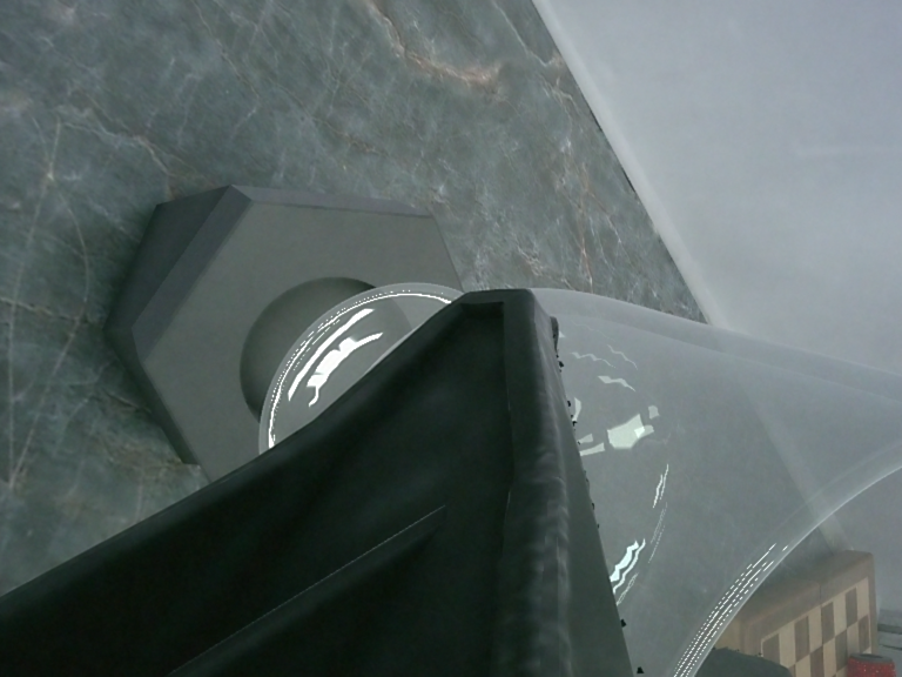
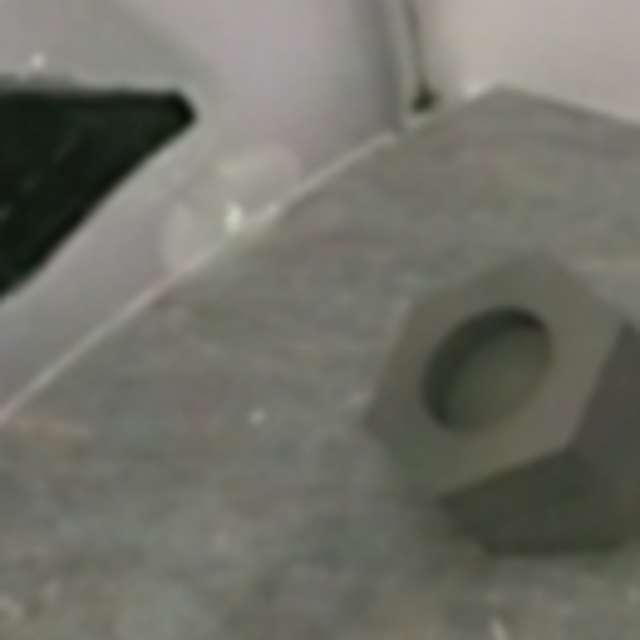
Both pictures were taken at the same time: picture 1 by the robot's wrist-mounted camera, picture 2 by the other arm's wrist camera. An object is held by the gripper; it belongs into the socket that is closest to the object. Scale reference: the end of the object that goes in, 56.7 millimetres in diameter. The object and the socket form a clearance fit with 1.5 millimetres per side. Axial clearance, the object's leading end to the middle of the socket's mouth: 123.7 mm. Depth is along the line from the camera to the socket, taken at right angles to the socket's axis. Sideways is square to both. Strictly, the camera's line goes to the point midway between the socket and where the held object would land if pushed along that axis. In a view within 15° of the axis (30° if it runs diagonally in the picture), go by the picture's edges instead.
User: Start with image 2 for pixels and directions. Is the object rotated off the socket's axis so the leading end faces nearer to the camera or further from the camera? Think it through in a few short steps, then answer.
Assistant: If it were straight, the object would be seen about 55° from end-on
It's seen about 57° from end-on
Its back end leans 57 - 55 = 2° further from the camera, so its leading end points nearer to the camera
Answer: Nearer
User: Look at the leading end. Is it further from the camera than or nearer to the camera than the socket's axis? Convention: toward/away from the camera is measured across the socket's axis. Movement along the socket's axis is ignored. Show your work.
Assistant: Image 2: leading end at (233, 211), socket at (484, 368)
Image 1: leading end at (401, 426), socket at (331, 365)
Let g be the gap along the axis, d the offset away from image 2's camera, and s the offset to the right in image 2
s ≈ -3.5 mm
In image 2 it looks 108.3 mm out along the axis: 0.68 g + 0.73 d = 108.3
In image 1 it looks 17.7 mm out along the axis: 0.39 g - 0.91 d + 0.16 s = 17.7
Solving: g = 123.8 mm, d = 33.0 mm
Answer: Further
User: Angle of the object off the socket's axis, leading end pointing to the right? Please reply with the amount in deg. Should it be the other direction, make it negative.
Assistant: -5
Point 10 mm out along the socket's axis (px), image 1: (339, 374)
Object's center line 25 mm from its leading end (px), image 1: (457, 467)
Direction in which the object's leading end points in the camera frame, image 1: [-0.43, -0.19, 0.88]
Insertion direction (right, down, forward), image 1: [-0.37, -0.26, 0.89]
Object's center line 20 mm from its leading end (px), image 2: (196, 183)
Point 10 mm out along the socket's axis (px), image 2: (471, 358)
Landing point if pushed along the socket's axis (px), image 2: (434, 342)
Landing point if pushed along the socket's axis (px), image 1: (273, 289)
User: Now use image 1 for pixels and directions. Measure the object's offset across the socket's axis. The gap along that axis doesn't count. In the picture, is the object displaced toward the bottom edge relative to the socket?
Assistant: No
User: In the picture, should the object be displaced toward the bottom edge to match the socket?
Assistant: Yes
